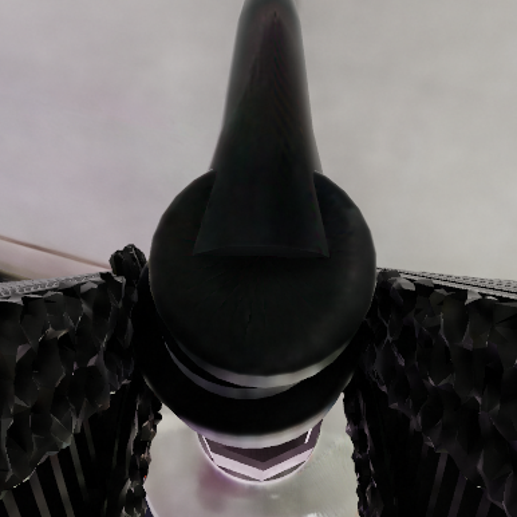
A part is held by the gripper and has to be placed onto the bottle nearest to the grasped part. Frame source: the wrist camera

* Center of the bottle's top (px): (259, 401)
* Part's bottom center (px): (250, 346)
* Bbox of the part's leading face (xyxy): [150, 252, 349, 448]
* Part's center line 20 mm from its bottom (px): (247, 309)
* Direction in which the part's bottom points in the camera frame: [-0.02, 0.39, 0.92]
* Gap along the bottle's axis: 19.9 mm
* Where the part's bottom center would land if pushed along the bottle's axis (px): (249, 384)
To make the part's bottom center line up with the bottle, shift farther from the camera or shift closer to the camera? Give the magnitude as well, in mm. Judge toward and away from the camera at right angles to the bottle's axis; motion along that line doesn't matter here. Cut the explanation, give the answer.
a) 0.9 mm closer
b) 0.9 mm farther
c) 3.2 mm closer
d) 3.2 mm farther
c
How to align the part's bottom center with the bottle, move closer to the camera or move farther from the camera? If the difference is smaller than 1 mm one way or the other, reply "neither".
Closer
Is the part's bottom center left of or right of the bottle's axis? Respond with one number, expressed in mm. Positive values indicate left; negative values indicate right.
1.9
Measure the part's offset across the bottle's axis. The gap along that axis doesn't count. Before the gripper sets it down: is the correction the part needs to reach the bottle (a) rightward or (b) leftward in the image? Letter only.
a
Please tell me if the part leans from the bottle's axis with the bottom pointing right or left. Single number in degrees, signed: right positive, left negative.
1
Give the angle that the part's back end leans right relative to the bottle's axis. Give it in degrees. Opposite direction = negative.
-1
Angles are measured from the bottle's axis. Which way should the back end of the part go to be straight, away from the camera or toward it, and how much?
Away from the camera, 8 degrees.
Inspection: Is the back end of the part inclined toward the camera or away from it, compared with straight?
The back end is inclined 8° toward the camera.
